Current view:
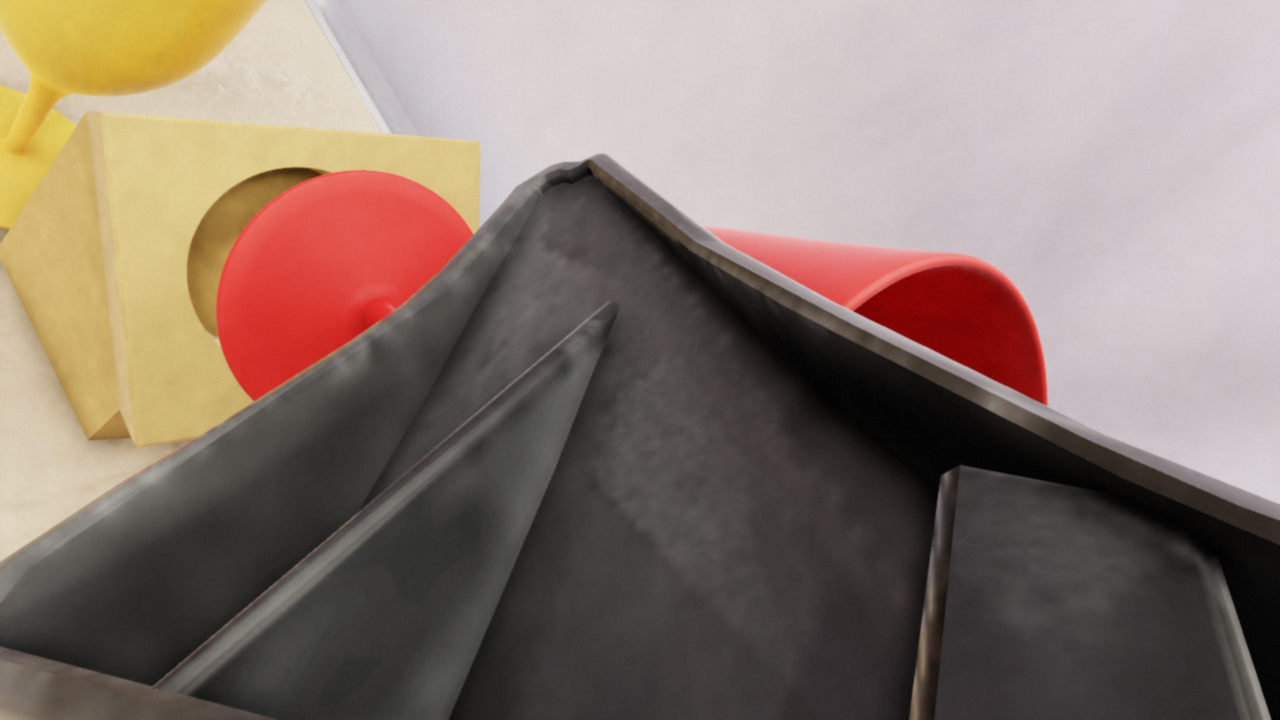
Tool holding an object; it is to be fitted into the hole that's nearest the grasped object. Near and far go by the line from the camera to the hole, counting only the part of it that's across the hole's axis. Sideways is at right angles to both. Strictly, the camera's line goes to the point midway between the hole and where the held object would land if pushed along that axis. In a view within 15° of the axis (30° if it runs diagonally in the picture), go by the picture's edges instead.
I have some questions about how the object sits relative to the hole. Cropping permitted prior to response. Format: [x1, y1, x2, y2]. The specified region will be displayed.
[0, 0, 590, 590]
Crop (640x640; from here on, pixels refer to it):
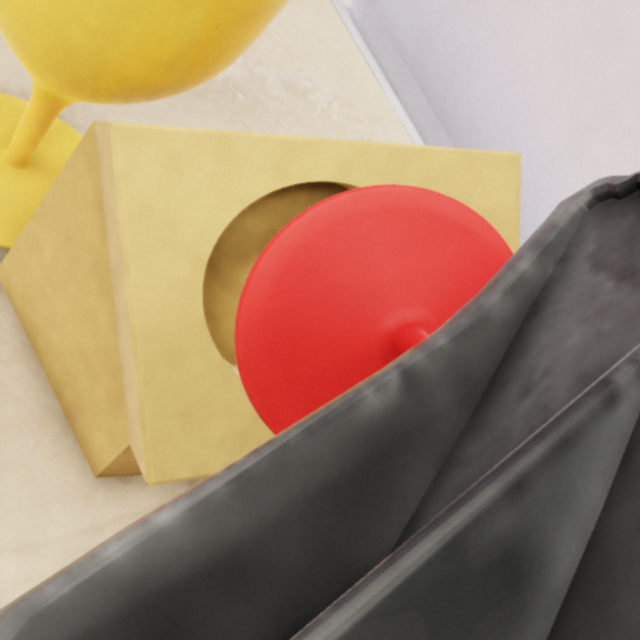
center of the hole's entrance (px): [332, 298]
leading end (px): [395, 334]
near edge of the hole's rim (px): [219, 236]
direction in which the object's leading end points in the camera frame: [-0.64, -0.26, 0.72]
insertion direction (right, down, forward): [-0.63, -0.25, 0.74]
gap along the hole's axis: 82.7 mm
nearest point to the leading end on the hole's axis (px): [428, 350]

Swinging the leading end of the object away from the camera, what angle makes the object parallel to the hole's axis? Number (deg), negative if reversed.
1

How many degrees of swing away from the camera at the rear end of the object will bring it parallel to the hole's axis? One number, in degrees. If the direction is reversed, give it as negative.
-1

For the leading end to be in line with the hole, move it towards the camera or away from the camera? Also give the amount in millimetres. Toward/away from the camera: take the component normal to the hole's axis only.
away, 9.8 mm

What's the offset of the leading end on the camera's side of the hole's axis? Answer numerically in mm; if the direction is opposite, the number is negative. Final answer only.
9.8
